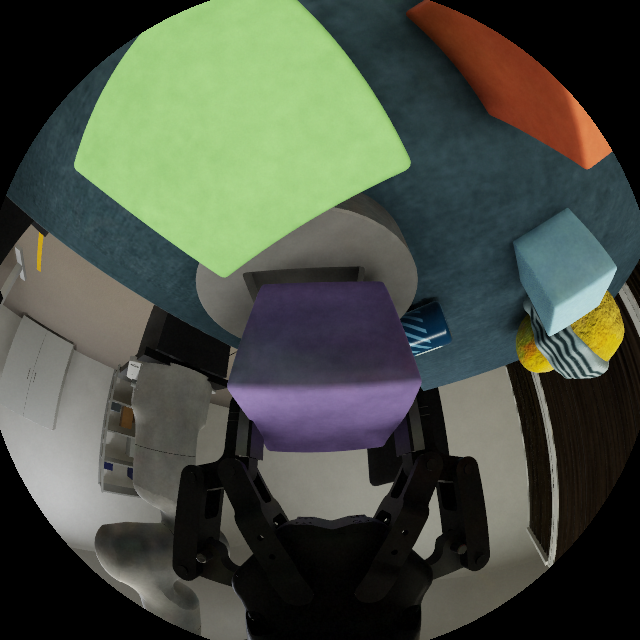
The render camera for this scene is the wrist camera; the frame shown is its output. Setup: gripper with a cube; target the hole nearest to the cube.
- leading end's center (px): [323, 327]
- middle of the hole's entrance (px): [306, 305]
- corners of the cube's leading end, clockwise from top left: [261, 283], [383, 280], [369, 360], [278, 362]
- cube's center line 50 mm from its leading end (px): [325, 393]
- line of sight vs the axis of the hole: 54°
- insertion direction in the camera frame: [-0.04, -0.84, 0.54]
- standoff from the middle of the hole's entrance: 17.8 mm
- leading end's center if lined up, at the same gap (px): [307, 328]
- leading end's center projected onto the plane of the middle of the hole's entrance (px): [322, 305]

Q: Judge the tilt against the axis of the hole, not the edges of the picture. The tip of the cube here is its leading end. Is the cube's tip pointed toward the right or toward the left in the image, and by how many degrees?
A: Toward the right, 2°

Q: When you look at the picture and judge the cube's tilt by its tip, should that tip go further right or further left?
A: The tip should go further left.

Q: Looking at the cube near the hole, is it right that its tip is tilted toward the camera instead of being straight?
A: No

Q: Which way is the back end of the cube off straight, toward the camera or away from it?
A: Toward the camera, by 18°.

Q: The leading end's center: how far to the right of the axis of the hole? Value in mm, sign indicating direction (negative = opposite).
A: 10.7
